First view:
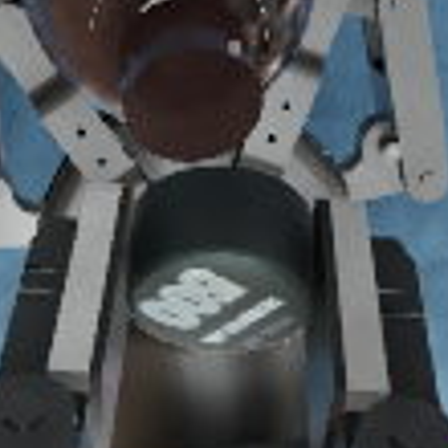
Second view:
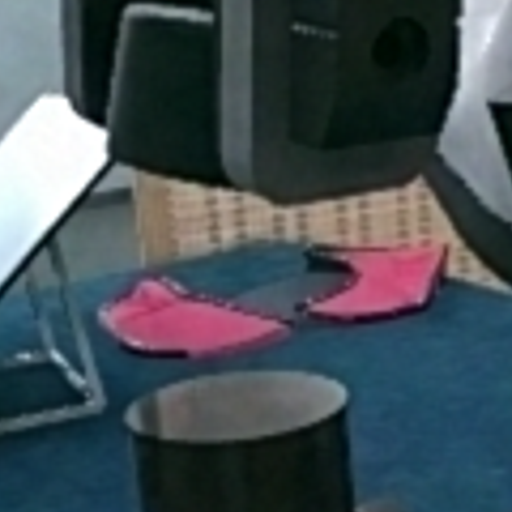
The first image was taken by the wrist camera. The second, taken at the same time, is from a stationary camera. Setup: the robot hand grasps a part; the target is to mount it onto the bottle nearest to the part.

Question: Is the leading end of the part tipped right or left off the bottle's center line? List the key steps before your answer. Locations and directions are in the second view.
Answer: Leading end at [232, 169]
10 mm back along its center line: [247, 77]
If it were straight, that would be at [223, 76]
The difference has a component of 24.1 px right
At about 9.49 px/mm, that's 24.1 / 9.49 = 2.5 mm
Its rear end leans asin(2.5 / 10) = 14° that way, so its leading end points left
Answer: Left
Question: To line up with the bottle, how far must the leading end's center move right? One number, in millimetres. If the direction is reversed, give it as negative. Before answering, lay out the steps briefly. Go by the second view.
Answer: Leading end at [232, 169], bottle at [235, 402]
Gap along the axis ≈ 24.7 mm
Pushed straight on, it lands at [256, 390]
Its miss has a component of 21.9 px right
Scale that way ≈ 9.11 px/mm
Offset = 21.9 / 9.11 = 2.4 mm
Answer: -2.4
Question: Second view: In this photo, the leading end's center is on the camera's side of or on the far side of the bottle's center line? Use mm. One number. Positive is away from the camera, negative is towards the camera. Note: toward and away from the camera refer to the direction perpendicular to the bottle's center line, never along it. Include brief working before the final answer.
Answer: The second view: leading end at [232, 169], bottle at [235, 402]
The first view: leading end at [222, 221], bottle at [193, 108]
Let g be the gap along the axis, d the offset away from the second view's camera, and s the offset to the right in the second view
s ≈ 2.4 mm
In the second view it looks 24.7 mm out along the axis: 0.95 g + 0.3 d = 24.7
In the first view it looks 1.2 mm across the axis (right is positive): 0.76 d - 0.65 s = 1.2
Solving: g = 24.9 mm, d = 3.6 mm
Answer: 3.6
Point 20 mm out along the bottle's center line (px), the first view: [207, 183]
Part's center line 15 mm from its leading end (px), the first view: [218, 304]
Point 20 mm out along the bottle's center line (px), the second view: [215, 221]
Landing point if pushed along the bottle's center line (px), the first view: [204, 126]
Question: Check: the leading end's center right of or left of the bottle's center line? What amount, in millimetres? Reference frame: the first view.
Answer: Right, 1.2 mm
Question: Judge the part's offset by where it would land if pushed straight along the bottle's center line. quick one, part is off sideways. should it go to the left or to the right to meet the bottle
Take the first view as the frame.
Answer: to the left
